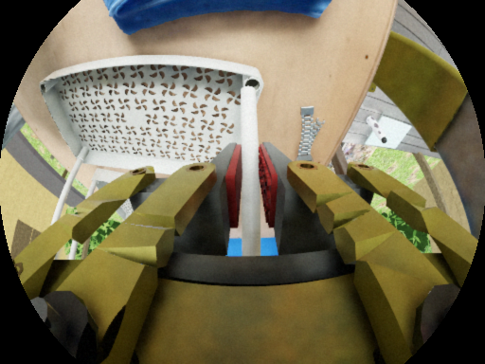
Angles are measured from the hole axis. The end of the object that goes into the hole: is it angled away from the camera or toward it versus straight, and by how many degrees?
Toward the camera, 22.1°

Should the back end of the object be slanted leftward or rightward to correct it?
It should be slanted rightward.

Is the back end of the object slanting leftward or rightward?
It slants leftward.

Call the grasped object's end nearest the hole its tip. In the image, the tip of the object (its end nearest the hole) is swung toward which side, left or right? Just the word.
right

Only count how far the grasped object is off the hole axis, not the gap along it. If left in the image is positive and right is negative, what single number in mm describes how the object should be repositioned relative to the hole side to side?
-4 mm

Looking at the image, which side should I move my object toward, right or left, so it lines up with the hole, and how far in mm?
Right, 4 mm

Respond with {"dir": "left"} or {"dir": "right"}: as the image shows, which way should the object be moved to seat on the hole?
{"dir": "right"}
